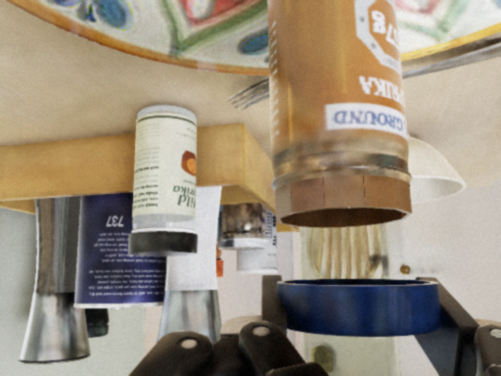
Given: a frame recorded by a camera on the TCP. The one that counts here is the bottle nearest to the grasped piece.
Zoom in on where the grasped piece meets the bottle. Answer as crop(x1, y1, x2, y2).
crop(191, 66, 501, 376)
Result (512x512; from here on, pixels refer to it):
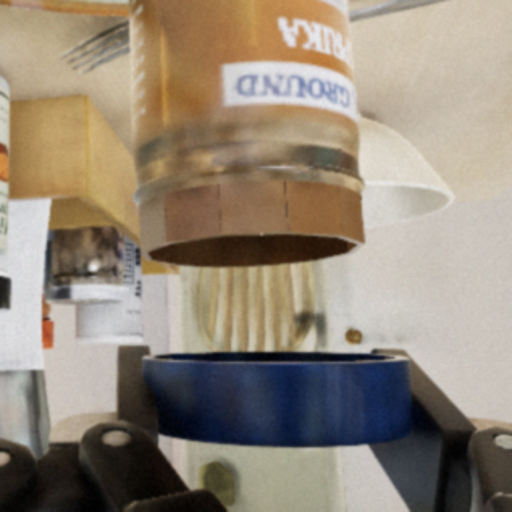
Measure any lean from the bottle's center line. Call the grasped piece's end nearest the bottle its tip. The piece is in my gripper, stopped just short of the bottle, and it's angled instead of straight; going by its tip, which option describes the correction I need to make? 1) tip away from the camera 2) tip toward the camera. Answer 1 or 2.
1
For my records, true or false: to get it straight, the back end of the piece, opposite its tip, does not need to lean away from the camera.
True
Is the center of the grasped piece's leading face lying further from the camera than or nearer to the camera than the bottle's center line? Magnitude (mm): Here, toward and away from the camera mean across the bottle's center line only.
Can't tell exactly from this view: somewhere between 3.0 mm nearer and 8.0 mm further. I'd look again from closer, or from another side.
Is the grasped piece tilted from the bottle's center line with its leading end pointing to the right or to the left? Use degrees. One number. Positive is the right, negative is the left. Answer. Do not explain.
1
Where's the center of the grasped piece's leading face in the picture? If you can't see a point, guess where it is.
[270, 356]
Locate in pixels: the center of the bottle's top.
[249, 254]
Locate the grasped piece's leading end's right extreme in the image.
[407, 356]
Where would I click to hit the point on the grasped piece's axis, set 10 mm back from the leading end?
[272, 408]
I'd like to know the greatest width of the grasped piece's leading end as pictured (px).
267 px
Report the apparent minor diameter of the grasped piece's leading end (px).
12 px
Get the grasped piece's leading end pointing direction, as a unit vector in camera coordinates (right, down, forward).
[-0.01, -0.99, 0.16]
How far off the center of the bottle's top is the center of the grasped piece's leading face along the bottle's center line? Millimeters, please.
20.5 mm
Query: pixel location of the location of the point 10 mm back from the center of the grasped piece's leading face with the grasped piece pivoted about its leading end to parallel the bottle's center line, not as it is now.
[273, 409]
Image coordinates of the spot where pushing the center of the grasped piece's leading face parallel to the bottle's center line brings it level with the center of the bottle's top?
[264, 253]
